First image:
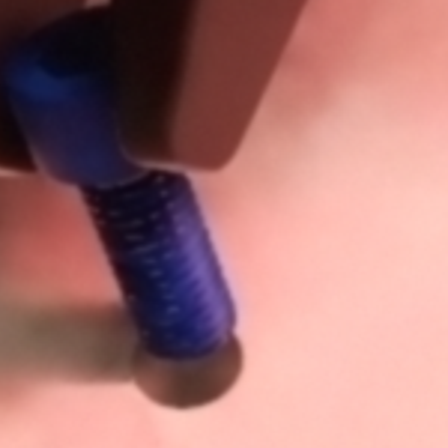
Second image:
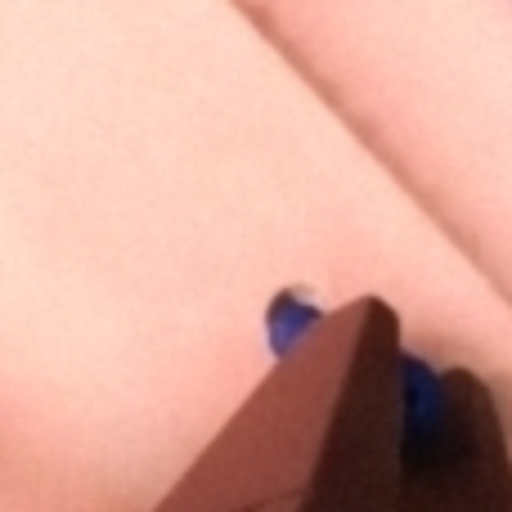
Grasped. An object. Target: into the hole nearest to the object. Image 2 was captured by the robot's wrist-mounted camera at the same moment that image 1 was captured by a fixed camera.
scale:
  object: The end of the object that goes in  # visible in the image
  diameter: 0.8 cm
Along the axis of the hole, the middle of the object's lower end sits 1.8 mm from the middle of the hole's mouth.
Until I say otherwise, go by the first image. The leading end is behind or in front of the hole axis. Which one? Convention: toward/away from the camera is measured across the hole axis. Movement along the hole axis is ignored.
behind
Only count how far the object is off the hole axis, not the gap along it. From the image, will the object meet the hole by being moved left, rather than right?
Yes
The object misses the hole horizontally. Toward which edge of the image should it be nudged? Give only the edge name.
left
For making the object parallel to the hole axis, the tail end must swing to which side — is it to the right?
yes
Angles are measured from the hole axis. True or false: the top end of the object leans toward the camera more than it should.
False
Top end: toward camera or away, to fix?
toward
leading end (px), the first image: (190,330)
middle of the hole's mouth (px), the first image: (186,360)
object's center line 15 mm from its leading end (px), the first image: (135,186)
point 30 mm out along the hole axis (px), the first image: (143,117)
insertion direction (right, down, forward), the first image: [0.17, 0.75, 0.64]
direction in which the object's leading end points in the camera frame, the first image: [0.33, 0.86, 0.40]
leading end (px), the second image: (296,331)
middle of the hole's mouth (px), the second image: (300,319)
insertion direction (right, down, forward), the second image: [-0.31, 0.10, 0.94]
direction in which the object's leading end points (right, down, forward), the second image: [-0.40, -0.19, 0.90]
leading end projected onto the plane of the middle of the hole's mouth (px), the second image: (293,331)
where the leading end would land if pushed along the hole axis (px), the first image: (192,342)
